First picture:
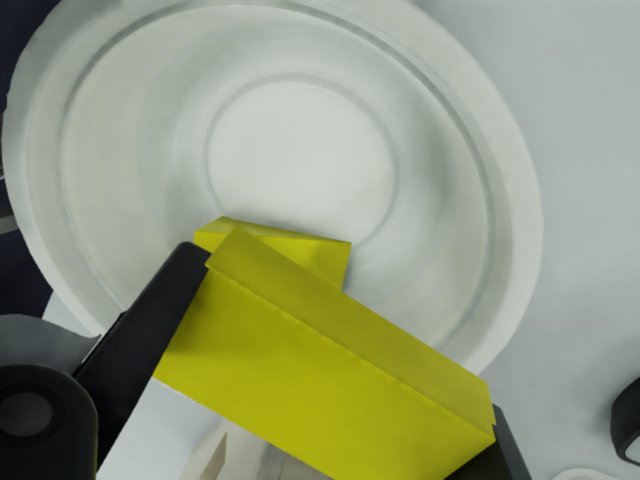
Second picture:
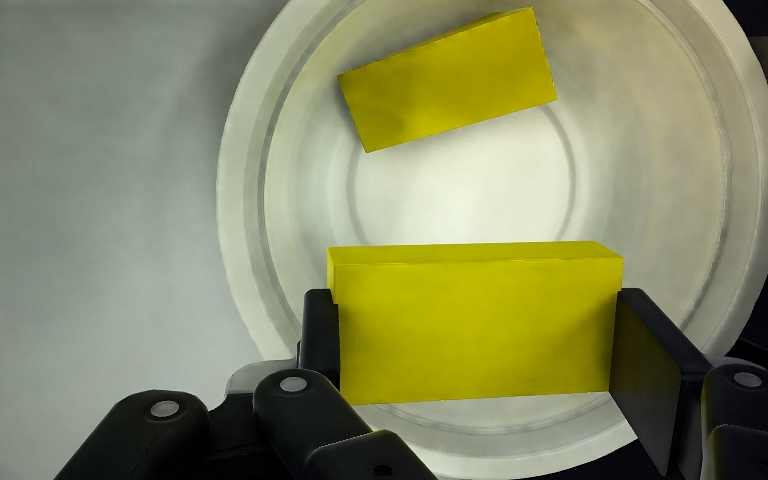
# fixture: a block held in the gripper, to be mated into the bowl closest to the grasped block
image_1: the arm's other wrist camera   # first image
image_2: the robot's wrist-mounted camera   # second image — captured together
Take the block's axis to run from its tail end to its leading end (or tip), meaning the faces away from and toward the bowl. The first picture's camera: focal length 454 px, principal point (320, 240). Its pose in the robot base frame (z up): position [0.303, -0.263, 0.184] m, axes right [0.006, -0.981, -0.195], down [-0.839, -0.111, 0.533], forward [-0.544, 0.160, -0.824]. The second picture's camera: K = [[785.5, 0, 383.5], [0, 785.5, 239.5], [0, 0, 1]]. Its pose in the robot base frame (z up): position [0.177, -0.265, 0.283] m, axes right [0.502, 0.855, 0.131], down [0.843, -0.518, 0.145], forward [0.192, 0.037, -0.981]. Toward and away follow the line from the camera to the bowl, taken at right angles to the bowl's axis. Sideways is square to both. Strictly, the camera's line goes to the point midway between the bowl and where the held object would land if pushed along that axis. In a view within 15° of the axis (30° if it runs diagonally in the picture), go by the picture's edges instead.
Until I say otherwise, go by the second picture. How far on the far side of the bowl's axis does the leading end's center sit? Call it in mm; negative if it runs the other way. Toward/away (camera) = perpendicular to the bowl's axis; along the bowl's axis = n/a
-8.4
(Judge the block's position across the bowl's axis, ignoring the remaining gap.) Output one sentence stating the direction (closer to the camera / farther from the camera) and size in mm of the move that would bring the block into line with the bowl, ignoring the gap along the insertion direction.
Move it 8.4 mm farther from the camera.
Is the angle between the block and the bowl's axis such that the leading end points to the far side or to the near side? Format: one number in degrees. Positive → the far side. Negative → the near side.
-4
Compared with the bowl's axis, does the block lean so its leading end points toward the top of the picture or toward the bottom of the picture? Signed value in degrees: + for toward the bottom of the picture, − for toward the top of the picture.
-4
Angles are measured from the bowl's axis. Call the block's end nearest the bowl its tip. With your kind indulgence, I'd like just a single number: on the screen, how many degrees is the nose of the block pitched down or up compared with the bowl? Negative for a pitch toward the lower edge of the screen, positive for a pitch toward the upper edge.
+4°
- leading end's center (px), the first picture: (326, 351)
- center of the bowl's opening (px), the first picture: (252, 260)
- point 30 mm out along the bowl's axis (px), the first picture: (211, 333)
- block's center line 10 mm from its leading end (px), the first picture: (318, 386)
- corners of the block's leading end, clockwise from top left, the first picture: (234, 223), (488, 381), (399, 453), (176, 323)
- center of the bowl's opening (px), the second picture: (512, 204)
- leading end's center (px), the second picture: (462, 308)
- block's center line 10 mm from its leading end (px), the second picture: (474, 323)
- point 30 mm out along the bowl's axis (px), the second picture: (551, 217)
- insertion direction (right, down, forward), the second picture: [-0.13, -0.15, 0.98]
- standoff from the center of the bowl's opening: 35.3 mm
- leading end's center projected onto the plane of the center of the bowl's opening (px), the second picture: (431, 277)
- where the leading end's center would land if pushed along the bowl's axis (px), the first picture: (350, 256)
